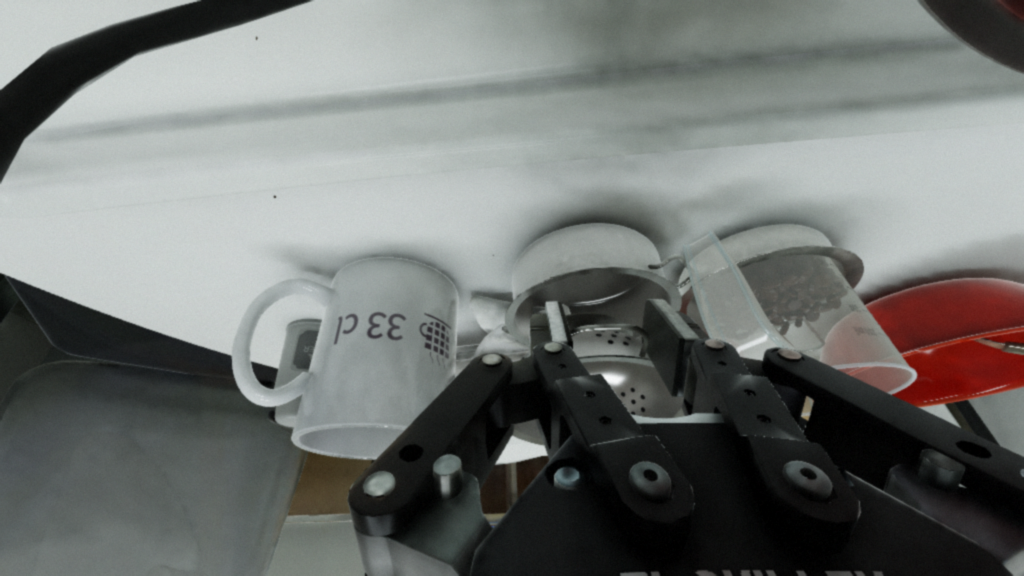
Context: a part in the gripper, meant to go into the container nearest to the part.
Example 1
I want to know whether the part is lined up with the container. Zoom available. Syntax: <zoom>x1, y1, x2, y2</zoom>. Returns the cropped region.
<zoom>360, 120, 740, 500</zoom>
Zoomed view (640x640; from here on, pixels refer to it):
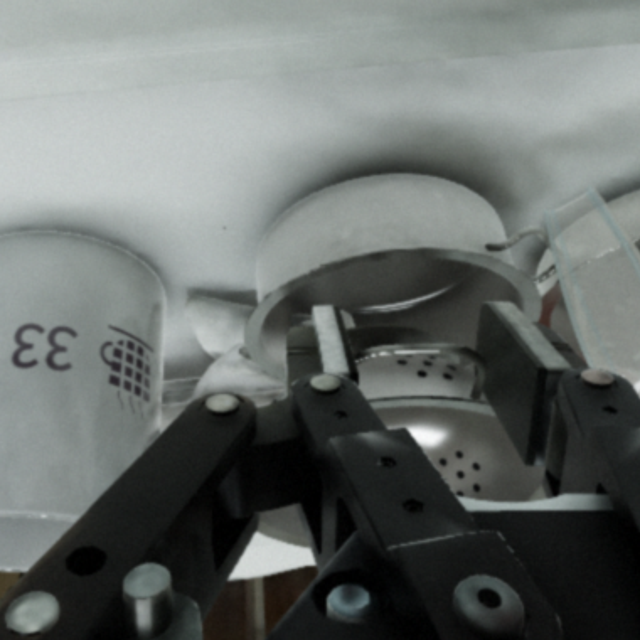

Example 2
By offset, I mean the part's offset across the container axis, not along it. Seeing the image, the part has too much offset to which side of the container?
The left

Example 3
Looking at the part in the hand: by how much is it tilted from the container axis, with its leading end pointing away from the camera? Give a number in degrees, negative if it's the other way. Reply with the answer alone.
9

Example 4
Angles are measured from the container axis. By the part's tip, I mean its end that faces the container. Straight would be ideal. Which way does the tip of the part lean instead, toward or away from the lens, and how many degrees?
Away from the lens, 9°

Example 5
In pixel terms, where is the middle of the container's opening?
(389, 334)

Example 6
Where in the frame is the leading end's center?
(373, 375)

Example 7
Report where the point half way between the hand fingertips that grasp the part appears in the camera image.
(405, 340)

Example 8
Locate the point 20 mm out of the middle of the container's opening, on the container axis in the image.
(397, 388)

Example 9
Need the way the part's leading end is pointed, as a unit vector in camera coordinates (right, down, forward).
[0.00, -0.75, 0.66]

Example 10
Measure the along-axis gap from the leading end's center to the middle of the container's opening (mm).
14.6 mm

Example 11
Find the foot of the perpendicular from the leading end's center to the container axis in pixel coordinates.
(395, 373)

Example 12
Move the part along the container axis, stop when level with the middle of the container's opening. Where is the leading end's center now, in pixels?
(368, 337)
